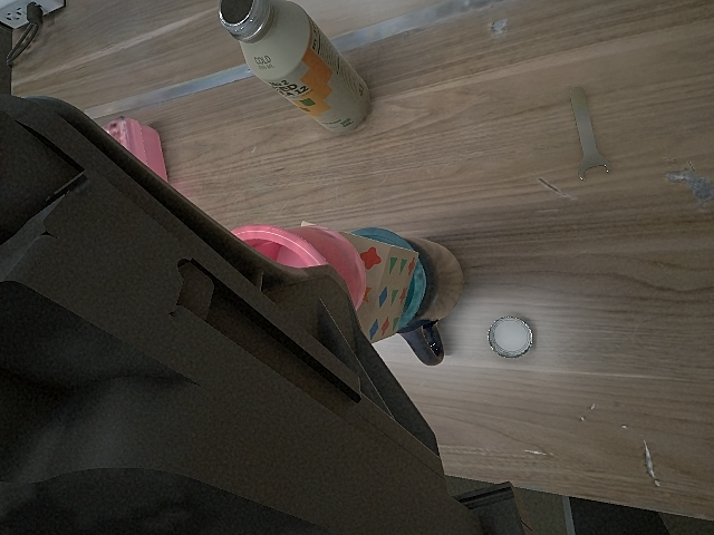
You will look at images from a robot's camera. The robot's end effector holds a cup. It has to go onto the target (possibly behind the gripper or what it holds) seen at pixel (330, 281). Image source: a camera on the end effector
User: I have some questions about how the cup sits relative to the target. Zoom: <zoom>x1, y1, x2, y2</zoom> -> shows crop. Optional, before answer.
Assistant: <zoom>230, 190, 520, 480</zoom>
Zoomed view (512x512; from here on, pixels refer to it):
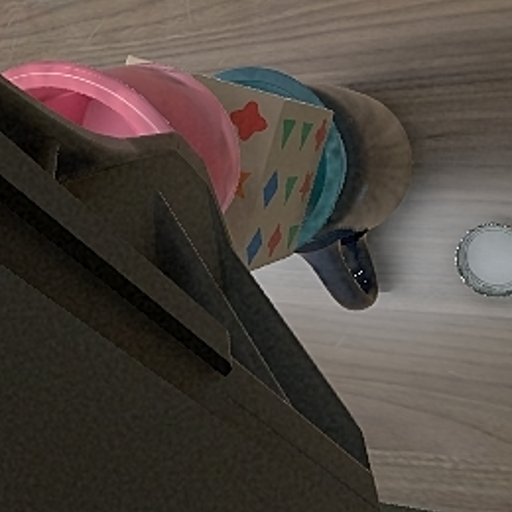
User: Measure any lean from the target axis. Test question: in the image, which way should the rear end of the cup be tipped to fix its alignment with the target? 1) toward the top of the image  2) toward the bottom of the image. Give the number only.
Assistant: 1
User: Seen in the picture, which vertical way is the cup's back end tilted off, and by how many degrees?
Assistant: Down, 19°
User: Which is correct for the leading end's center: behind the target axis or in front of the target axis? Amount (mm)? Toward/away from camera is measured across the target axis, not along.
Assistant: 0.8 mm in front
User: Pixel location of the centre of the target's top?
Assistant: (178, 162)
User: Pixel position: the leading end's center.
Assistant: (157, 150)
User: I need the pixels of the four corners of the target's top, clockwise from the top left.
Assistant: (126, 53), (286, 97), (234, 280), (82, 219)
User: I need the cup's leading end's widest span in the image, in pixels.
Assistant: 180
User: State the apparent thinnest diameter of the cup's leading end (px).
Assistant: 151
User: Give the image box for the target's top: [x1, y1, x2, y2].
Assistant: [82, 53, 286, 280]
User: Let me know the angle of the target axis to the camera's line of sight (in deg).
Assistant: 27
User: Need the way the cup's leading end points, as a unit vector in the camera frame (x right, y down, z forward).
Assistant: [0.38, -0.29, 0.88]
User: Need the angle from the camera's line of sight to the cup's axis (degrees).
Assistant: 34
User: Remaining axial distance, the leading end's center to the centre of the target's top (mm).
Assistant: 15.0 mm
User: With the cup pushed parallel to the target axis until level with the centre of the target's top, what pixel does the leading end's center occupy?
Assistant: (181, 151)
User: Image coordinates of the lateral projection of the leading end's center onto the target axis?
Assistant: (155, 162)
